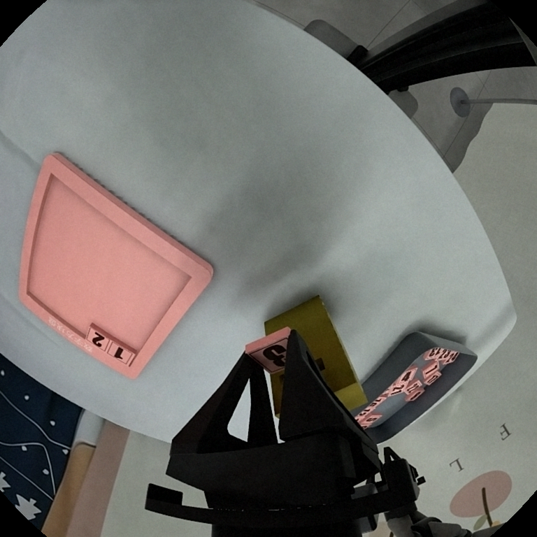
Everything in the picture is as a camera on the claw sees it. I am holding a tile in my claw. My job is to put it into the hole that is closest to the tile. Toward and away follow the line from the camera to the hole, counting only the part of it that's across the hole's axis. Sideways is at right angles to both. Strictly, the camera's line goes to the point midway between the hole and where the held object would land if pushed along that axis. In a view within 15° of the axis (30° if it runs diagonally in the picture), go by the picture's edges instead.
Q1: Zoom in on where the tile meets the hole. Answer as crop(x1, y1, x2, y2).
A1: crop(260, 320, 360, 420)
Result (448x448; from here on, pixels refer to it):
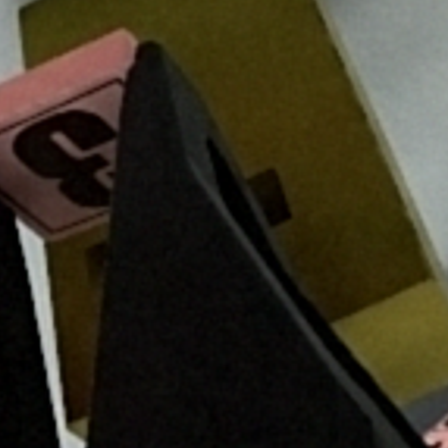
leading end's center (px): [133, 192]
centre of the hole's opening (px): [184, 236]
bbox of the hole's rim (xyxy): [84, 166, 292, 302]
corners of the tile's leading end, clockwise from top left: [44, 208], [220, 136], [229, 173], [47, 244]
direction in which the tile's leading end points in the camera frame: [0.52, 0.69, 0.50]
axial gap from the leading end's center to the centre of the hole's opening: 15.5 mm
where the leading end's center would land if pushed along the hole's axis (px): [176, 241]
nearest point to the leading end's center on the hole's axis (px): [141, 186]
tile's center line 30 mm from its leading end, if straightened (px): [32, 74]
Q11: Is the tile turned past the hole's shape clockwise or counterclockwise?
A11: clockwise
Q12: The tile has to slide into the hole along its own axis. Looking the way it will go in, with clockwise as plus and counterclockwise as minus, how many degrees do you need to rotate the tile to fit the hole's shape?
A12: -4°
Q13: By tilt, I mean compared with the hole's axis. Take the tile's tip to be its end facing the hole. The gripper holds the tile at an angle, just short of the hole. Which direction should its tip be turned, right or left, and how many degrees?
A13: Left, 4 degrees
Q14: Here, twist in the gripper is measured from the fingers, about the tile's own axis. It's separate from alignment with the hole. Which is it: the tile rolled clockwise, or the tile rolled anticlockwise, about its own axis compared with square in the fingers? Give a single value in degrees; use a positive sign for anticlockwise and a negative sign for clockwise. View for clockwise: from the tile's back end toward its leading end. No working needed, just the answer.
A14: 1
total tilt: 5 degrees
